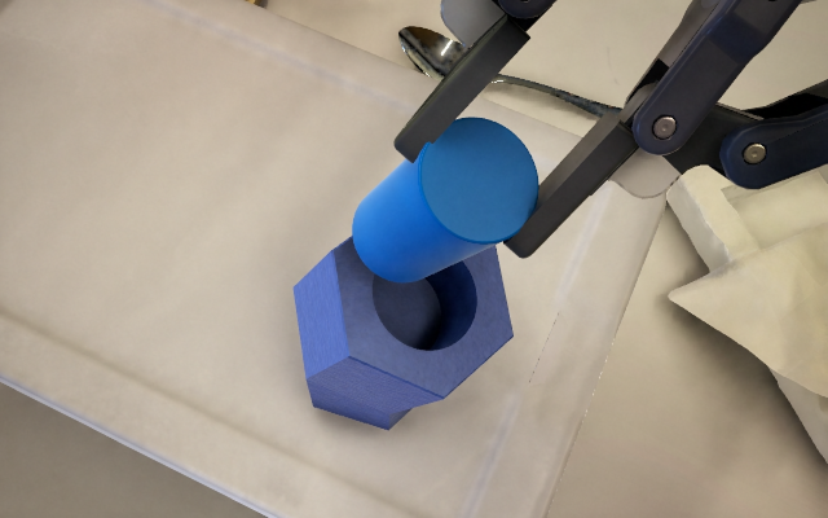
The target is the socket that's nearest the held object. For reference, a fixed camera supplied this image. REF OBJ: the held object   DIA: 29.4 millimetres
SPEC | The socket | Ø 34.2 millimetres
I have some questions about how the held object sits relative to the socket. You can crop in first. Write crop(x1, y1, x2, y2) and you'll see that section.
crop(270, 70, 590, 390)
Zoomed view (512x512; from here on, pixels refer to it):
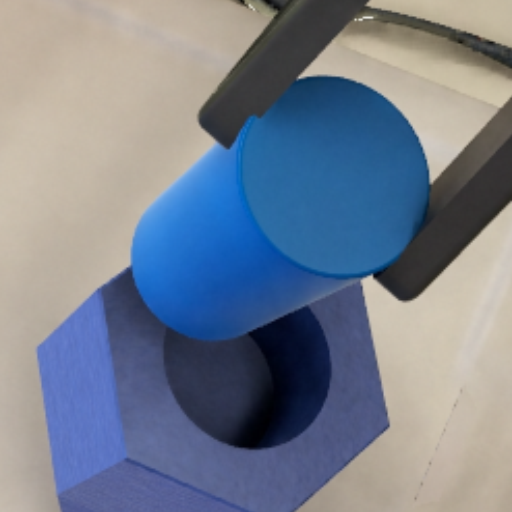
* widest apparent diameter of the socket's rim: 181 px
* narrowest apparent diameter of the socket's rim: 162 px

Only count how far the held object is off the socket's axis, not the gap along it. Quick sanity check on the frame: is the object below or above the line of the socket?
Above

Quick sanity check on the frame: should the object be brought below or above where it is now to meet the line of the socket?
Below
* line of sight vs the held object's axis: 21.3 deg
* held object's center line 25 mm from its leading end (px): [255, 229]

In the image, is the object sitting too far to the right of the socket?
No

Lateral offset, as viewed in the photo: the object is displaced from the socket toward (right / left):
Left
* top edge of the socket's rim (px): [248, 272]
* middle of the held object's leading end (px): [209, 260]
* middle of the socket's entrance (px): [249, 359]

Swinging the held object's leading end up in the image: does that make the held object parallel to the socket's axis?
no
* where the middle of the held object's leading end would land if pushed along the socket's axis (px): [187, 278]
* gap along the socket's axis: 11.3 mm
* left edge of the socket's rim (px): [163, 350]

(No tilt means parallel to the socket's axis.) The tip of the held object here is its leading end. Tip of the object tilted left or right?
Right

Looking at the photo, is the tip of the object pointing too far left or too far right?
It's pointing too far right.
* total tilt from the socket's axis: 6.3 deg
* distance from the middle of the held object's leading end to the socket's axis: 19.2 mm
